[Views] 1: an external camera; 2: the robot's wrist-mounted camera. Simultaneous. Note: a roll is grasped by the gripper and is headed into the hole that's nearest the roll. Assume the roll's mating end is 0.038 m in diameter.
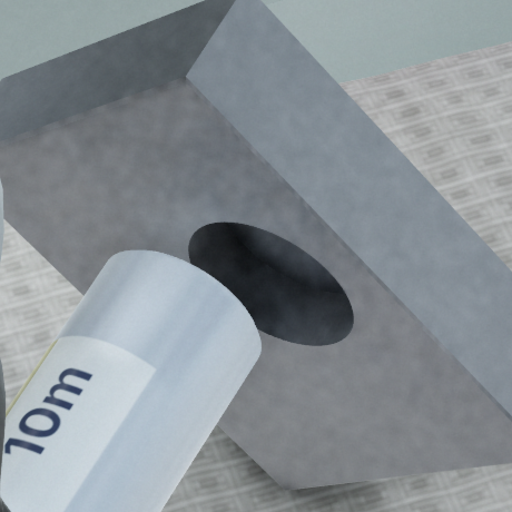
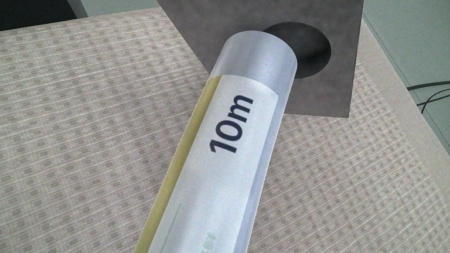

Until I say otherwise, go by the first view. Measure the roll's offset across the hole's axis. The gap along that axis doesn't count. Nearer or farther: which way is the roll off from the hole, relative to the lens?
Farther
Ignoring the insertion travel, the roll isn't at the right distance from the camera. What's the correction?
Bring it closer to the camera.
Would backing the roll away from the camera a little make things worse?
Yes
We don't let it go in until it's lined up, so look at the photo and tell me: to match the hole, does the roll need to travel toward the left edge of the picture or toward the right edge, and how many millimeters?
Toward the right edge, 13.1 mm
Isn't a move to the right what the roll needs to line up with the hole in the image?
Yes
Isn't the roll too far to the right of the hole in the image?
No
